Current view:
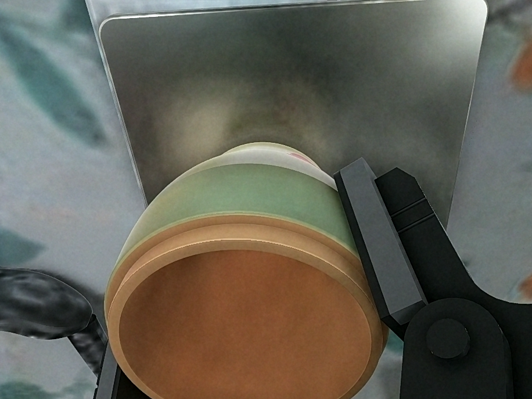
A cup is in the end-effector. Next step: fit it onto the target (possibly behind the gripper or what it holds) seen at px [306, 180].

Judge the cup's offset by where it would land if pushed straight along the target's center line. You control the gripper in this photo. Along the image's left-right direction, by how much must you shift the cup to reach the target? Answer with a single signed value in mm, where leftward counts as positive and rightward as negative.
-13.9 mm
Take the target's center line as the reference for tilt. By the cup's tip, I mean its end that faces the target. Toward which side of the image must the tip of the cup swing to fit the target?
Left
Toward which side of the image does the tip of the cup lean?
Right
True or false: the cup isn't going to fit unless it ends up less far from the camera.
True
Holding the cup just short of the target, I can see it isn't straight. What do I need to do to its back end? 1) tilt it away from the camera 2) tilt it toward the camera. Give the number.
1
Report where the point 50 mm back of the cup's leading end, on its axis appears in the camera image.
x=249, y=327
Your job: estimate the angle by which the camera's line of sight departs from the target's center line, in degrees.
28.6°
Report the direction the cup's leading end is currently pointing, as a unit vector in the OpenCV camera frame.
[0.00, -0.54, 0.84]
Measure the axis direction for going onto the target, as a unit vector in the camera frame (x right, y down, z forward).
[-0.13, -0.54, 0.83]
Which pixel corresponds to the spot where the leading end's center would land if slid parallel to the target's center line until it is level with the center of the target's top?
x=264, y=194
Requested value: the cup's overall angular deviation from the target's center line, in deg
7.8°
